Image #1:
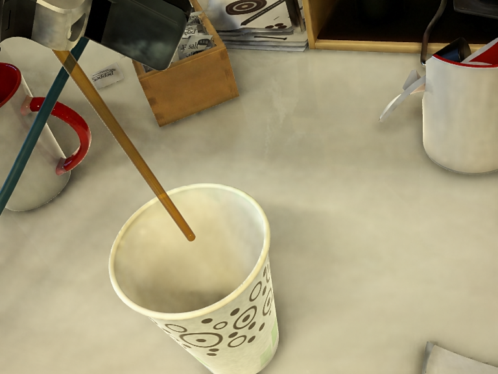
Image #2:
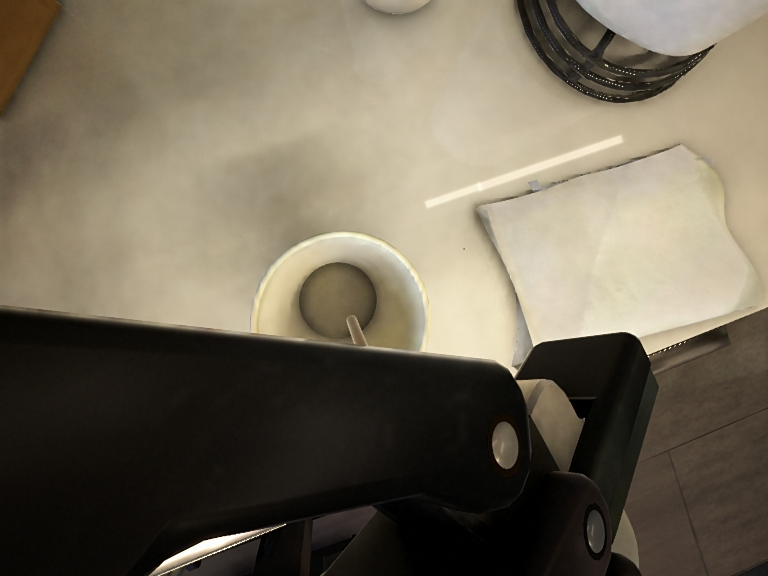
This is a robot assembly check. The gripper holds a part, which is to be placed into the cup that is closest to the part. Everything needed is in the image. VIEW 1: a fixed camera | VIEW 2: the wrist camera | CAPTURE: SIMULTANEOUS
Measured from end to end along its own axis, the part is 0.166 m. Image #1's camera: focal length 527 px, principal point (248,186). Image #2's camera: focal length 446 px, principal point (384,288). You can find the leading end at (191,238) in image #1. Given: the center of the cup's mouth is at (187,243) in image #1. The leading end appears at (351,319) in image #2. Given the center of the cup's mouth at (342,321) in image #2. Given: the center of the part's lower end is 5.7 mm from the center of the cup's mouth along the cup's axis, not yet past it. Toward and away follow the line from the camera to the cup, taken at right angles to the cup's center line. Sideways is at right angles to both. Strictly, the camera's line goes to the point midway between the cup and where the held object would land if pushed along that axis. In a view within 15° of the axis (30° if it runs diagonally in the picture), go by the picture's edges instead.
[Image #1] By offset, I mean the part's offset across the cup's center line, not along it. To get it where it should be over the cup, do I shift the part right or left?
left
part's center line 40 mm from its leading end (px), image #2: (360,343)
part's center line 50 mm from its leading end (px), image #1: (154,184)
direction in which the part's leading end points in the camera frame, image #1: [0.26, 0.57, 0.78]
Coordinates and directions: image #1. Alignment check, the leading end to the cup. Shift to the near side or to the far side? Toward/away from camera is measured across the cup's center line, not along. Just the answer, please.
far side
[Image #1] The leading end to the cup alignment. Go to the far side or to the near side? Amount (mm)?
far side, 3.2 mm
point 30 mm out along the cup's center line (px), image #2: (344,329)
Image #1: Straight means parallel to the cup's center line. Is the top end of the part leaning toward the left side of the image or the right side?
Left side
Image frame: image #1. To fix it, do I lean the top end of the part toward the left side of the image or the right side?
Right side
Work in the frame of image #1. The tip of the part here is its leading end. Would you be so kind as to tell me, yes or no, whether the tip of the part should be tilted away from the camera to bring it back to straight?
No
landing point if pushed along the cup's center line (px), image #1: (195,244)
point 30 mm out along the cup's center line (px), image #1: (170,207)
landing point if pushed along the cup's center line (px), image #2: (350,317)
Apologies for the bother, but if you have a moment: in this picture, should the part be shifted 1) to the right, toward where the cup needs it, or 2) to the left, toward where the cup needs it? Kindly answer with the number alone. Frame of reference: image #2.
2
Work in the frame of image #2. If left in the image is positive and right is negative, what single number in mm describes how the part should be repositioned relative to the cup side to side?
+4.1 mm
